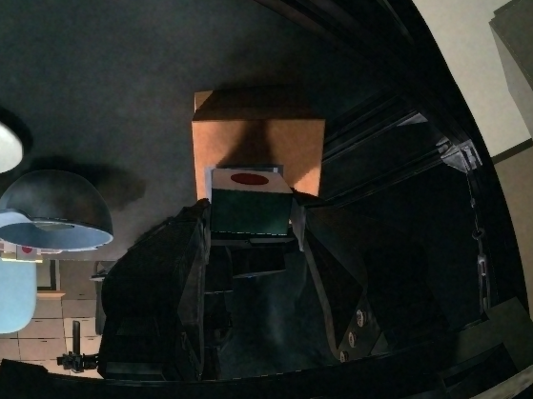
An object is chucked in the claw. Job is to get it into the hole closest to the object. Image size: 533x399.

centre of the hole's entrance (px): [244, 186]
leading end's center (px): [244, 188]
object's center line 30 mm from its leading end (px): [249, 208]
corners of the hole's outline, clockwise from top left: [210, 168], [277, 166], [276, 202], [212, 204]
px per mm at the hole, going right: 1.8
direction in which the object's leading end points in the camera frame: [-0.04, -0.31, 0.95]
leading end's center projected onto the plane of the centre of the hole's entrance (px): [244, 185]
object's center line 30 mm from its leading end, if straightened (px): [249, 217]
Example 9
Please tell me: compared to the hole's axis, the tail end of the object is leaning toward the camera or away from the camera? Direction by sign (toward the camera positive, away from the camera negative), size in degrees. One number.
+9
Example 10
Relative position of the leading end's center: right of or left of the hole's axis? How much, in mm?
right, 0.1 mm
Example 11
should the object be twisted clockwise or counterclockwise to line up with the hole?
counterclockwise
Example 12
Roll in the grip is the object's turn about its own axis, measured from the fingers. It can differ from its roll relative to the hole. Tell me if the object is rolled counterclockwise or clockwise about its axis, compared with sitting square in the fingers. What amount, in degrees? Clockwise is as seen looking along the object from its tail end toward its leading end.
clockwise, 9°
